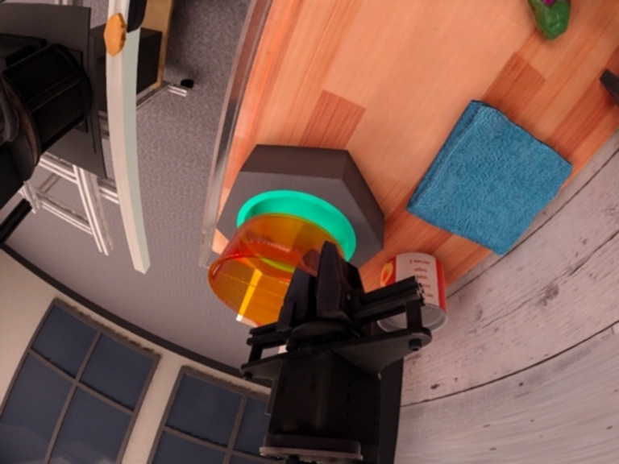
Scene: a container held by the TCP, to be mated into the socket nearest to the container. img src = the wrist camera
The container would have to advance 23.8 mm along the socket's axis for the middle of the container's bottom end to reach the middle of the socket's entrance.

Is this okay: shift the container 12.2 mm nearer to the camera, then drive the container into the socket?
Not yet. That move goes the wrong way. Shift the container 12.2 mm further from the camera. Then guide it straight in.
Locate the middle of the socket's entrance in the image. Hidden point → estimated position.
(294, 238)
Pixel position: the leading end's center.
(289, 252)
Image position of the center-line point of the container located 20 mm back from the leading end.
(282, 275)
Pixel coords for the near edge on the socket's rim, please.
(306, 199)
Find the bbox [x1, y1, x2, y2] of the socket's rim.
[243, 196, 348, 270]
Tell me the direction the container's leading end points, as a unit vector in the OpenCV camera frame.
[0.21, -0.71, 0.68]
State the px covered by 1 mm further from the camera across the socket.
0.8
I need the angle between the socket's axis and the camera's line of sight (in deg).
50
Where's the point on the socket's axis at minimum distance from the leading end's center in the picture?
(286, 262)
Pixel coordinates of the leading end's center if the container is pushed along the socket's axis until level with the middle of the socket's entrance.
(297, 228)
